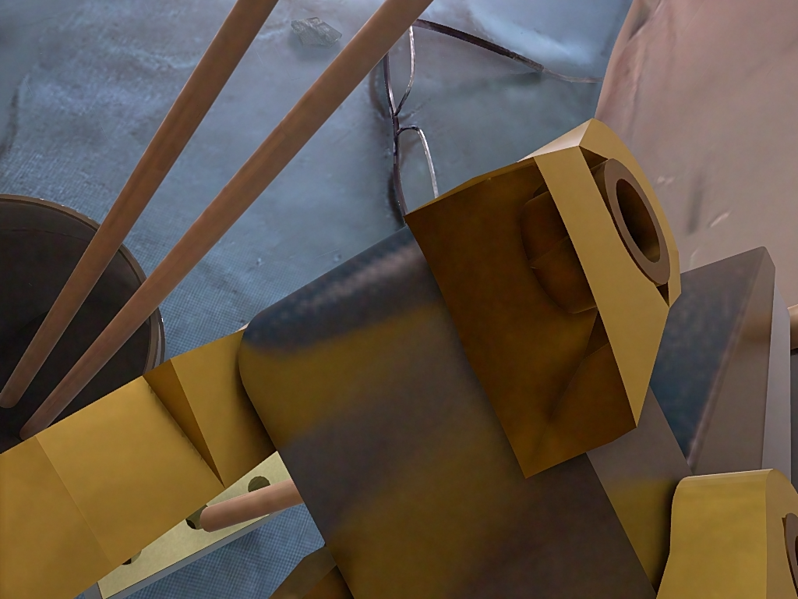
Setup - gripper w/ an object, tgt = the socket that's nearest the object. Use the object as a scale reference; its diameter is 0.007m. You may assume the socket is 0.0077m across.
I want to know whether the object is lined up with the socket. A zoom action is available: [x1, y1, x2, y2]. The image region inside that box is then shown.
[170, 489, 280, 599]
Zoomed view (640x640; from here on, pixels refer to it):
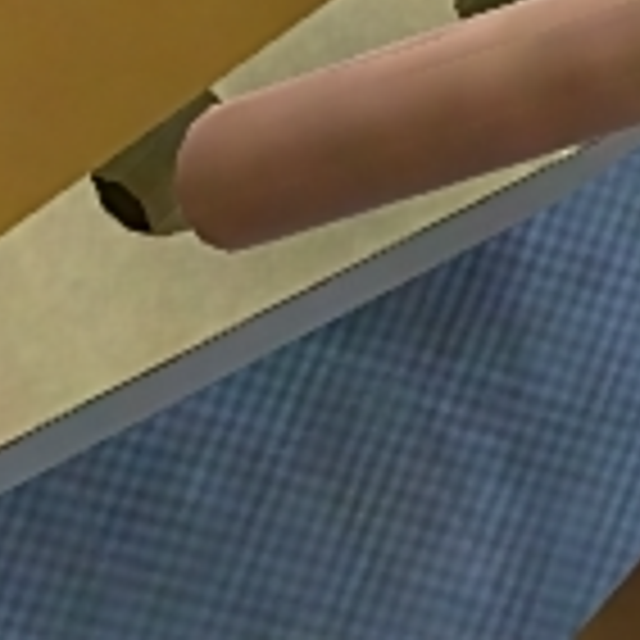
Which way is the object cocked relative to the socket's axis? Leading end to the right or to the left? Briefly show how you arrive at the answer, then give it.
Leading end at [226, 178]
10 mm back along its center line: [365, 133]
If it were straight, that would be at [277, 130]
The difference has a component of 91.5 px to the right
At about 21.46 px/mm, that's 91.5 / 21.46 = 4.3 mm
Its tail end leans asin(4.3 / 10) = 25° that way, so its leading end points to the left
Answer: left
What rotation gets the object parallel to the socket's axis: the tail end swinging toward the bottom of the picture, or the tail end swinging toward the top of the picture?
down
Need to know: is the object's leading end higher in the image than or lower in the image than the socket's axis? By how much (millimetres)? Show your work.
Leading end at [226, 178], socket at [168, 158]
Gap along the axis ≈ 9.9 mm
Pushed straight in, it lands at [180, 222]
Its miss has a component of 62.4 px toward the bottom of the picture
Scale that way ≈ 21.02 px/mm
Offset = 62.4 / 21.02 = 3.0 mm
Answer: lower, 3.0 mm
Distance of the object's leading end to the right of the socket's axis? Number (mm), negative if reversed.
+1.2
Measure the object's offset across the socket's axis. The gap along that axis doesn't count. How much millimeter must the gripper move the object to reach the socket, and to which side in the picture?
1.2 mm to the left
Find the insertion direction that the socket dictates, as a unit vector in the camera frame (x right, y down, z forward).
[-0.49, 0.52, 0.70]
